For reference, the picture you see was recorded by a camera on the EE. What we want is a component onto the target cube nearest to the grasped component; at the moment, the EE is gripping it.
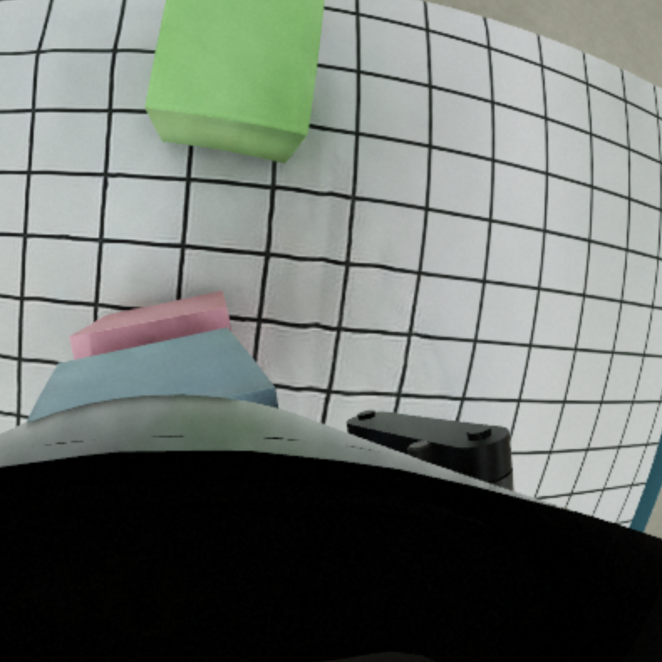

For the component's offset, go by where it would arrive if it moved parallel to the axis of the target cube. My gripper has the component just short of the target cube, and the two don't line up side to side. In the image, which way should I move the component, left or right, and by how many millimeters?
Left, 3 mm
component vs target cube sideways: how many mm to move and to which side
3 mm, left
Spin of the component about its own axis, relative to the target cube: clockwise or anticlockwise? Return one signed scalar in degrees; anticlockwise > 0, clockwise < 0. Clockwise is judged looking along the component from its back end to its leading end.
0
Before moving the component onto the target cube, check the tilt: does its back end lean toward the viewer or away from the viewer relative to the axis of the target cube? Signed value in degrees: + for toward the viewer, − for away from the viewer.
0
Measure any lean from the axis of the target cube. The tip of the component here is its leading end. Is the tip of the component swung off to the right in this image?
No.
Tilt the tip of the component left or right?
Right
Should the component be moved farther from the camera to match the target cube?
No
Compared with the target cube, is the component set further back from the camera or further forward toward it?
Further back
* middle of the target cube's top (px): [161, 398]
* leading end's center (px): [159, 424]
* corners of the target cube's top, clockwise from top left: [67, 336], [227, 305], [254, 455], [103, 477]
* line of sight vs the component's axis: 25°
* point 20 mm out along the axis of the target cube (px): [156, 413]
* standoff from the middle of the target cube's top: 13 mm
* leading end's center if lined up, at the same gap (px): [158, 407]
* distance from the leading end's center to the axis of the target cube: 7 mm
